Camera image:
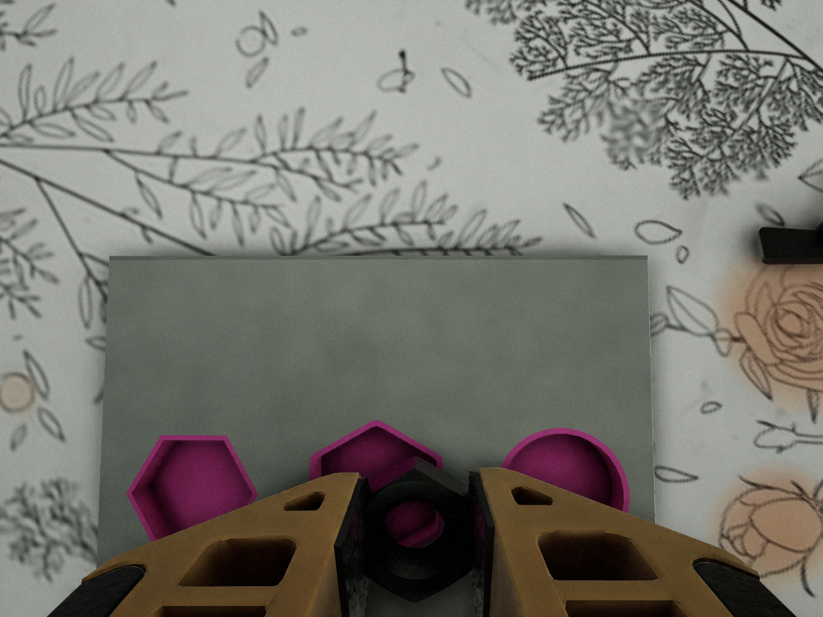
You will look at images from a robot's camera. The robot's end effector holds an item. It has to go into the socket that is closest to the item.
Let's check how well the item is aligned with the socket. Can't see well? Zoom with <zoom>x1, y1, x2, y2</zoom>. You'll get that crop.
<zoom>230, 257, 590, 617</zoom>
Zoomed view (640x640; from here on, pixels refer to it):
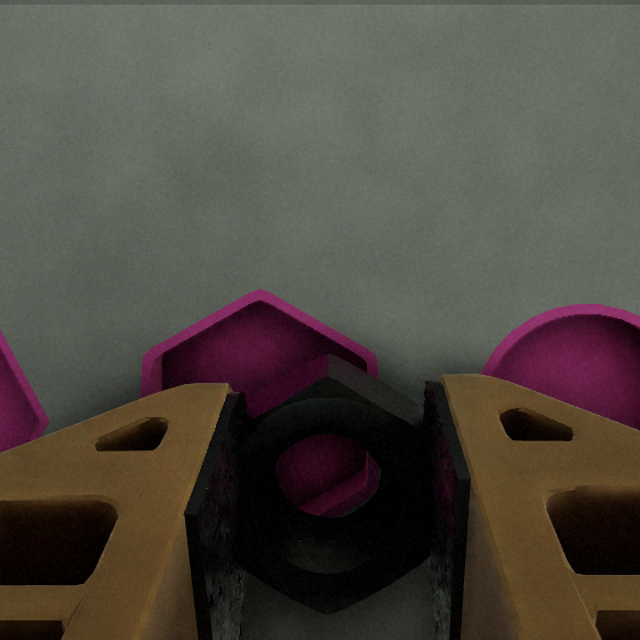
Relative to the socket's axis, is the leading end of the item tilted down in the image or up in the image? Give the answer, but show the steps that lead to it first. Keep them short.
Leading end at (328, 458)
10 mm back along its center line: (327, 497)
If it were straight, that would be at (327, 491)
The difference has a component of 5.7 px down in the image
At about 12.32 px/mm, that's 5.7 / 12.32 = 0.5 mm
Its tail end leans asin(0.5 / 10) = 3° that way, so its leading end points up in the image
So: up
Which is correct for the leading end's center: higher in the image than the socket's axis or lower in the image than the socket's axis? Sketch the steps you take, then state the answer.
Leading end at (328, 458), socket at (259, 422)
Gap along the axis ≈ 3.2 mm
Pushed straight in, it lands at (329, 449)
Its miss has a component of 26.7 px down in the image
Scale that way ≈ 10.65 px/mm
Offset = 26.7 / 10.65 = 2.5 mm
So: lower
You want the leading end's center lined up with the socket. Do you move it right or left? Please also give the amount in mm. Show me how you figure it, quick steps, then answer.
Leading end at (328, 458), socket at (259, 422)
Gap along the axis ≈ 3.2 mm
Pushed straight in, it lands at (329, 449)
Its miss has a component of 70.2 px right
Scale that way ≈ 10.41 px/mm
Offset = 70.2 / 10.41 = 6.7 mm
So: 6.7 mm left
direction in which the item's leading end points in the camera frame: [0.02, 0.03, 1.00]
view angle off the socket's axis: 14°
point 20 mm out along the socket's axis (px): (239, 483)
